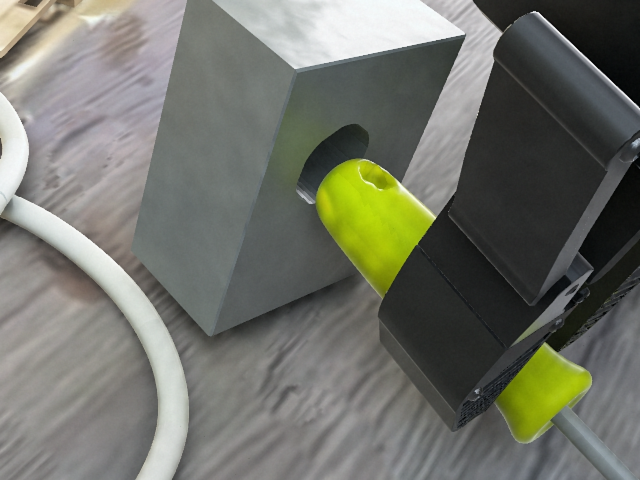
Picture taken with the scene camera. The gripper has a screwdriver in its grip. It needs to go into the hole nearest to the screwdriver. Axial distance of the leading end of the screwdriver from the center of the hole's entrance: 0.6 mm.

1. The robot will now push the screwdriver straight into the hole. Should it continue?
No. Tilt the screwdriver's back end 4.7° toward the top of the picture and 3.6° toward the viewer, pivoting on its leading end. Shift the screwdriver 0.0022 m toward the top of the picture and 0.0038 m toward the viewer. Then push it straight in.
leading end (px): (334, 176)
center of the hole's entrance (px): (333, 164)
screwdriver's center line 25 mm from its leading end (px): (391, 237)
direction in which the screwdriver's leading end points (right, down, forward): [-0.62, -0.69, 0.38]
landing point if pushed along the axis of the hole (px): (332, 174)
